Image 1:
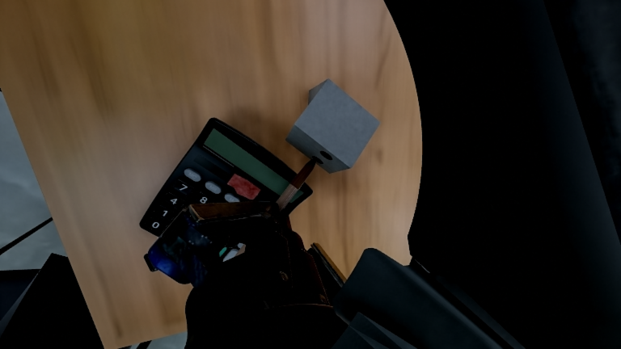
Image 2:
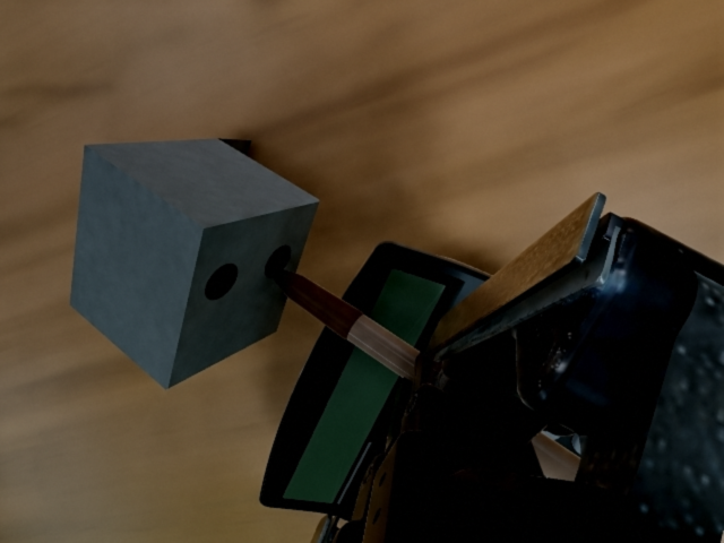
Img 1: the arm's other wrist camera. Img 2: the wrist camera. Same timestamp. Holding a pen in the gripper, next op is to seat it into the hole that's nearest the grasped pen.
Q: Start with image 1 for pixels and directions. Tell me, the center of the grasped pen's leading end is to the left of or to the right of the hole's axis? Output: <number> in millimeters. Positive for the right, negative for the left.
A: -2.5
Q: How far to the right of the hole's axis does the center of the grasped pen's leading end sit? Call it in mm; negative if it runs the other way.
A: -2.5
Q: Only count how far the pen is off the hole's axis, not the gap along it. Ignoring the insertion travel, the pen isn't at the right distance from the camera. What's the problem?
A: It's too close to the camera.
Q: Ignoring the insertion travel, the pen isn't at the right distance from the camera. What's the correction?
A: Move it farther from the camera.
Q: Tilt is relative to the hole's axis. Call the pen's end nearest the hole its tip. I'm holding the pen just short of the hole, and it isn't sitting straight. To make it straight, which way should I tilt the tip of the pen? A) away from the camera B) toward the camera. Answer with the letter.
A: A
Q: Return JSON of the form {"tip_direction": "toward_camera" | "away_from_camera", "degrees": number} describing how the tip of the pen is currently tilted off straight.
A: {"tip_direction": "toward_camera", "degrees": 3.5}
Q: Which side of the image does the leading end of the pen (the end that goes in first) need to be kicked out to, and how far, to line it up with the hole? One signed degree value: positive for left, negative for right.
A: 2.5°
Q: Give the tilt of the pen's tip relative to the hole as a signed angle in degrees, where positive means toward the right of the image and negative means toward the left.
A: +2.5°
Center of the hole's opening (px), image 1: x=317, y=160
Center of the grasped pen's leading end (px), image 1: x=315, y=158
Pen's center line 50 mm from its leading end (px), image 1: x=283, y=200
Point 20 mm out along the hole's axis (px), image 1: x=306, y=176
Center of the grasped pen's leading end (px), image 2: x=273, y=271
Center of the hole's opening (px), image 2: x=278, y=261
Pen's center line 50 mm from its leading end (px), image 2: x=396, y=355
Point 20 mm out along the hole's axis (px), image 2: x=323, y=292
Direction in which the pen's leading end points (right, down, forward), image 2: [-0.81, -0.52, 0.27]
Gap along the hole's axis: 0.8 mm
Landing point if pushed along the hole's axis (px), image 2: x=271, y=270
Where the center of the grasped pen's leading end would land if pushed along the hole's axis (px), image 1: x=316, y=157
